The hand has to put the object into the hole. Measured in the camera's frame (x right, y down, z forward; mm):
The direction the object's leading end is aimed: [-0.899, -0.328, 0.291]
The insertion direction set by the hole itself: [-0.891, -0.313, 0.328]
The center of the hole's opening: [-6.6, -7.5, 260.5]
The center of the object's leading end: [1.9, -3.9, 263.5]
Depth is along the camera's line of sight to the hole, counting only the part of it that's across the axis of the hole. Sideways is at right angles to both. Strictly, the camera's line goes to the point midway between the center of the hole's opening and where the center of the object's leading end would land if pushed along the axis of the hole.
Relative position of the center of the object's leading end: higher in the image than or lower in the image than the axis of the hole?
lower

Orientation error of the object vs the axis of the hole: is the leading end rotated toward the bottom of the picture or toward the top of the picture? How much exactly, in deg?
up, 1 degree

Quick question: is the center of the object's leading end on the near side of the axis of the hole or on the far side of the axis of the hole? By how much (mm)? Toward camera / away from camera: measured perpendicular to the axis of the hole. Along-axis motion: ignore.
far side, 6 mm

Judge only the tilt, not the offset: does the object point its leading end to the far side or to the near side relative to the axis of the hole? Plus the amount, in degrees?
near side, 2 degrees
